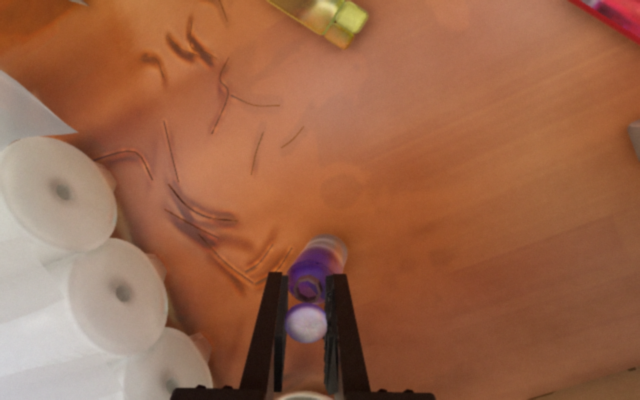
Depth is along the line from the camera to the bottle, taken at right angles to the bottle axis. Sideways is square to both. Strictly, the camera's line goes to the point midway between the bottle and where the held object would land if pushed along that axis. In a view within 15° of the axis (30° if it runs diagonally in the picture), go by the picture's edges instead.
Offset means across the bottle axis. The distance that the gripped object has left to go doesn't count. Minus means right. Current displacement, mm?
-4.8 mm
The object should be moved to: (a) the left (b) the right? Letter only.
a
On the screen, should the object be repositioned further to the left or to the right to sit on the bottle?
It should be repositioned further to the left.
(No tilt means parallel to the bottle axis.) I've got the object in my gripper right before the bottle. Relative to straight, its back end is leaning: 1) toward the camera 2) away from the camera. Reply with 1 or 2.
1
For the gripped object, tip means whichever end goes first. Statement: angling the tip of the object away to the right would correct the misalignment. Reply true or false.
true
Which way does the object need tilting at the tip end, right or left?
Right
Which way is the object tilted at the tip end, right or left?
Left
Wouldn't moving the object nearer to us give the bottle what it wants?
Yes
